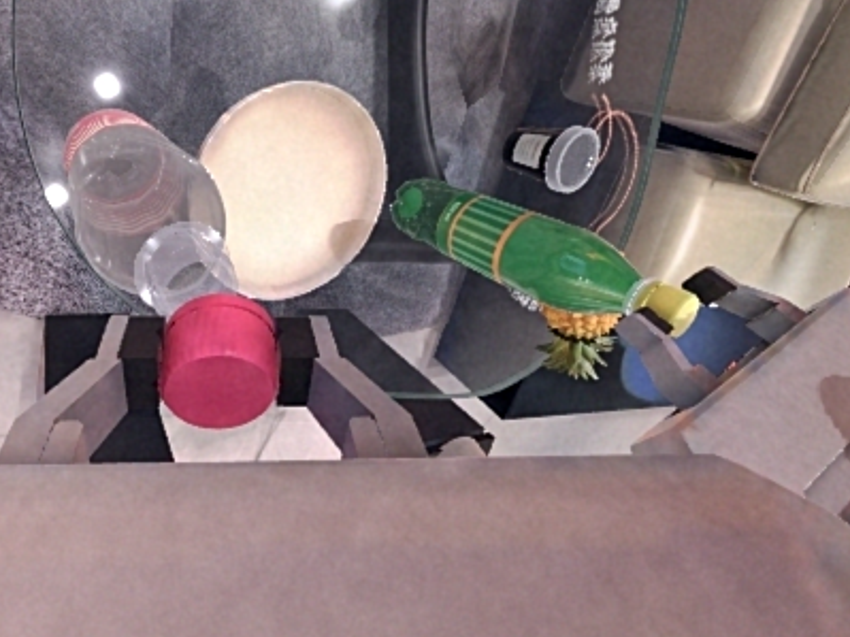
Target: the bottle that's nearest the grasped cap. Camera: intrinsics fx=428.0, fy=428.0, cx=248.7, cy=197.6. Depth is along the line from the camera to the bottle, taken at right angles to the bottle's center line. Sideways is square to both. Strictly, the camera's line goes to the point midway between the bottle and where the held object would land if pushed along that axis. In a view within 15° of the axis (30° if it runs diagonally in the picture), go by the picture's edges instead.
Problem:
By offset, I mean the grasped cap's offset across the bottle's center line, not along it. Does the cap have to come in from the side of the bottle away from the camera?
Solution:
Yes
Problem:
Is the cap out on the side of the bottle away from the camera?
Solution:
Yes
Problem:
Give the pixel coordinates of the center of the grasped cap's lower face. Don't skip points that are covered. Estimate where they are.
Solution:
(220, 335)
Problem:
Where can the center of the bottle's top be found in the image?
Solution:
(199, 293)
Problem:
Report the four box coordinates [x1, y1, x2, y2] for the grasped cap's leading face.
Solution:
[165, 293, 273, 373]
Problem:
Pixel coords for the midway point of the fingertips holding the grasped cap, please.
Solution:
(220, 329)
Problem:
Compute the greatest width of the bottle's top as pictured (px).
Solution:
86 px
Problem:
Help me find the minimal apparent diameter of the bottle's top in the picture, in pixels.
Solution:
69 px
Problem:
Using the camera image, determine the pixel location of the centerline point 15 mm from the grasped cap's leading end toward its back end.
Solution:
(219, 380)
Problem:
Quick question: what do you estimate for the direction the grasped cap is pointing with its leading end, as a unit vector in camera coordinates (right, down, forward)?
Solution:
[-0.05, -0.47, 0.88]
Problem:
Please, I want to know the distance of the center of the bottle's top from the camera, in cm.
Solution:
13.3 cm
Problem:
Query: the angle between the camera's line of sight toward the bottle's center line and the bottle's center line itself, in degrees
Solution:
34.9°
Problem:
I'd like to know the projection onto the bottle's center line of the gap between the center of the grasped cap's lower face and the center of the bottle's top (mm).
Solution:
11.3 mm
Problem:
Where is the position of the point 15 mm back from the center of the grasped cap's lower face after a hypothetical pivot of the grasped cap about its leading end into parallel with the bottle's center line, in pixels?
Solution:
(240, 369)
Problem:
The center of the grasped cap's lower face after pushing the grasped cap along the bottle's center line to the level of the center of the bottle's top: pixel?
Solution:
(207, 314)
